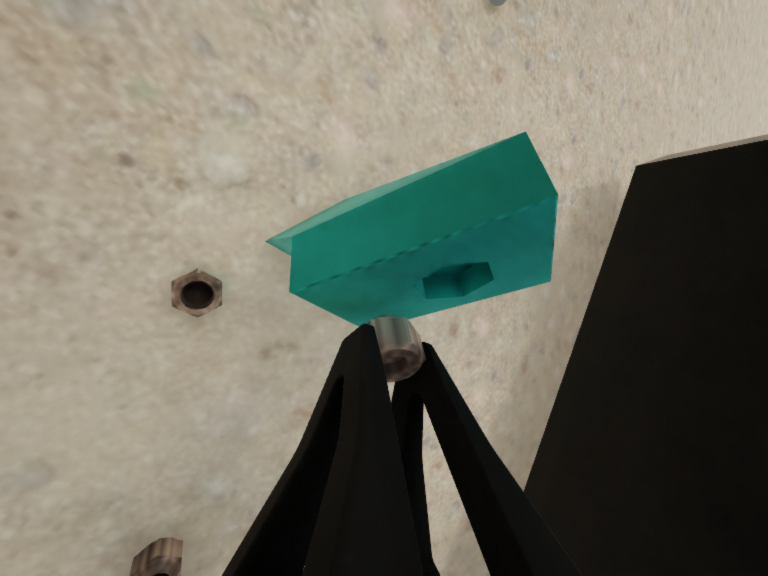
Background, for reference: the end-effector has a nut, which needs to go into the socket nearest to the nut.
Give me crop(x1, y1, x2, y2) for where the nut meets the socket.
crop(110, 140, 510, 540)
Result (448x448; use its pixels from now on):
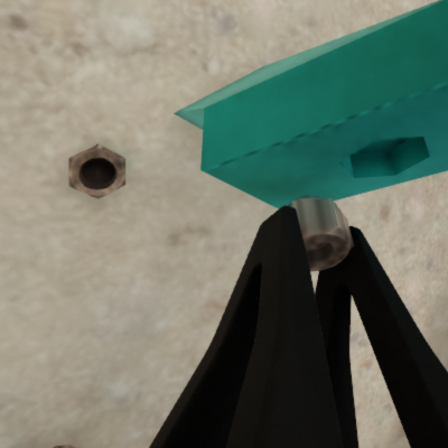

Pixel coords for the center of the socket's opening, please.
[385, 159]

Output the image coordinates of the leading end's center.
[308, 209]

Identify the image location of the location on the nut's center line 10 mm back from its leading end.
[312, 236]

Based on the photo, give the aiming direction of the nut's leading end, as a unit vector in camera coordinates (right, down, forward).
[-0.12, -0.67, 0.73]

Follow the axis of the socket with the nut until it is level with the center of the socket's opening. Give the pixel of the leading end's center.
[304, 178]

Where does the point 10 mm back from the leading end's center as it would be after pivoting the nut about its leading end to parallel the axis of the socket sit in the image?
[311, 242]

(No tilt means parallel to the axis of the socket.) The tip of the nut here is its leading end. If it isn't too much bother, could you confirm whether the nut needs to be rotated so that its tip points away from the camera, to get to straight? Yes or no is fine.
No

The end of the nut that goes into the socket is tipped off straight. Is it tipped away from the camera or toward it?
away

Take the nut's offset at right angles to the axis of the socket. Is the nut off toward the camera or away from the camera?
away from the camera

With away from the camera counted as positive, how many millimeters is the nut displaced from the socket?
3 mm

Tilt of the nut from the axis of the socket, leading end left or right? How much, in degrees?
5° left
